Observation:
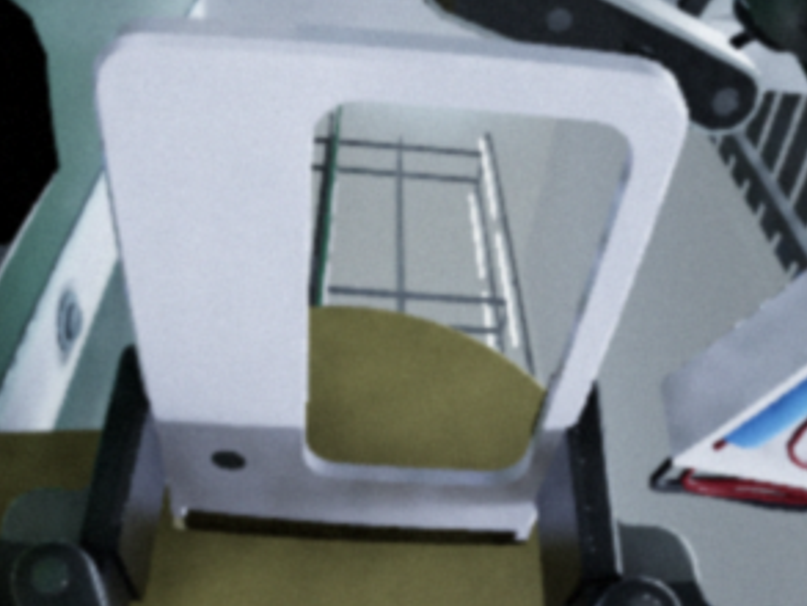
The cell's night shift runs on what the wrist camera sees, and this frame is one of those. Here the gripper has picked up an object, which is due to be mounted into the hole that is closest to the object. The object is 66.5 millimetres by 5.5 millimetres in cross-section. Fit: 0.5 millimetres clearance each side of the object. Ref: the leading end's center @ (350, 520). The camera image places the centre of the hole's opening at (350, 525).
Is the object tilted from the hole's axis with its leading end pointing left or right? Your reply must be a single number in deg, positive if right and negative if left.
1

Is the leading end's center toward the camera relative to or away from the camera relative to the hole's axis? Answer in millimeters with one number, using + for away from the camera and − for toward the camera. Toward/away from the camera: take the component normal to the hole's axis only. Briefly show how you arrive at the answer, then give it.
Leading end at (350, 520), hole at (350, 525)
Gap along the axis ≈ 3.1 mm
Pushed straight in, it lands at (350, 526)
Its miss has a component of 1.1 px toward the camera
Scale that way ≈ 4.76 px/mm
Offset = 1.1 / 4.76 = 0.2 mm
Final answer: -0.2

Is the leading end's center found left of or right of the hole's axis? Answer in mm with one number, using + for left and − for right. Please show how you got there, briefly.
Leading end at (350, 520), hole at (350, 525)
Gap along the axis ≈ 3.1 mm
Pushed straight in, it lands at (350, 526)
Its miss has a component of 0.6 px left
Scale that way ≈ 5.28 px/mm
Offset = 0.6 / 5.28 = 0.1 mm
Final answer: 0.1

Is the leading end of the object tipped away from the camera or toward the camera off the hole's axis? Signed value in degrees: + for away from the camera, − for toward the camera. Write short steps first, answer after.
If it were straight, the object would be seen about 23° from end-on
It's seen about 29° from end-on
Its rear end leans 29 - 23 = 6° away from the camera, so its leading end points toward the camera
Final answer: -6
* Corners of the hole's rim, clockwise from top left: (176, 497), (523, 515), (525, 545), (172, 528)
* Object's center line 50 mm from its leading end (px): (367, 348)
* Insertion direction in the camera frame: [-0.11, 0.69, 0.72]
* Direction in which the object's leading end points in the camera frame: [-0.09, 0.77, 0.64]
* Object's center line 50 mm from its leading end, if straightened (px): (371, 381)
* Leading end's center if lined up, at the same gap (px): (351, 519)
